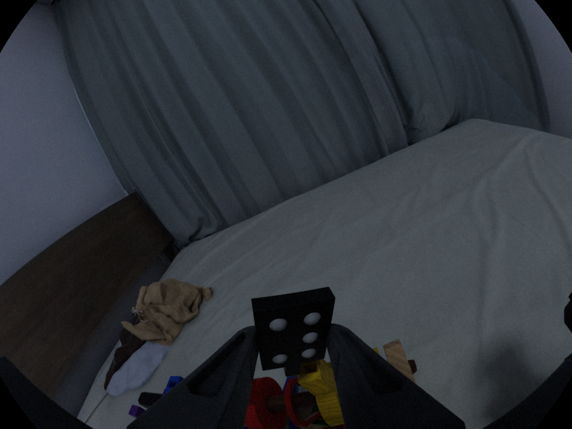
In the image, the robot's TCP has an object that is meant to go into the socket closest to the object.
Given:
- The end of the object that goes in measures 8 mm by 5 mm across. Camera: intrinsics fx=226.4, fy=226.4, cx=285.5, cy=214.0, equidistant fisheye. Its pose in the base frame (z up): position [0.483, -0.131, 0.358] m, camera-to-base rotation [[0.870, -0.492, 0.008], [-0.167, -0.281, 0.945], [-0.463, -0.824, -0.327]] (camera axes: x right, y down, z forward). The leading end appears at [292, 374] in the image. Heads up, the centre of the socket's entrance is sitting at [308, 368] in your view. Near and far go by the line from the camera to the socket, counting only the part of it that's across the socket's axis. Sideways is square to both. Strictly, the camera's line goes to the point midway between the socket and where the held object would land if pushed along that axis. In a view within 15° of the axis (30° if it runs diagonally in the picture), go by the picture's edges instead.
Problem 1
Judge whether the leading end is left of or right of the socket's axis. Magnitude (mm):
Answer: left, 8.8 mm
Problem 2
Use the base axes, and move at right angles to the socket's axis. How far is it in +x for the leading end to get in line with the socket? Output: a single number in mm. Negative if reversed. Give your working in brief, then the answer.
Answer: Move right ≈ 8.8 mm, along [0.90, 0.43, 0.00]
Move away from the camera ≈ 5.3 mm, along [-0.43, 0.90, 0.00]
x: 8.8 × 0.9 + 5.3 × -0.43 = 5.6 mm
Final answer: 5.6
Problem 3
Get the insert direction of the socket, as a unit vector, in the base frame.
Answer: [0.00, 0.00, -1.00]
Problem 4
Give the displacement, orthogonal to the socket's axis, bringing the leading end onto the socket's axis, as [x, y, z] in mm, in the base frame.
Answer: [5.7, 8.5, 0.0]
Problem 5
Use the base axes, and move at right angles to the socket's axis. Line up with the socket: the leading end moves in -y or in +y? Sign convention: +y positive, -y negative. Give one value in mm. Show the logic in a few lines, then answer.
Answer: Move right ≈ 8.8 mm, along [0.90, 0.43, 0.00]
Move away from the camera ≈ 5.3 mm, along [-0.43, 0.90, 0.00]
y: 8.8 × 0.43 + 5.3 × 0.9 = 8.6 mm
Final answer: 8.6
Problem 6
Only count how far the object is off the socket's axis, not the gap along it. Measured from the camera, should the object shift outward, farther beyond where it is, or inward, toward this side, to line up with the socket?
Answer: Outward
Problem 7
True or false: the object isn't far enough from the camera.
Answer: True
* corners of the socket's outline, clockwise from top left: [300, 365], [316, 361], [317, 371], [301, 375]
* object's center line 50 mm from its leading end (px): [293, 311]
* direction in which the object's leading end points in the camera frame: [0.01, 0.93, 0.36]
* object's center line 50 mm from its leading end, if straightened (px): [235, 320]
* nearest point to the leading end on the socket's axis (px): [298, 358]
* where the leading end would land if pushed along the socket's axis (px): [303, 383]
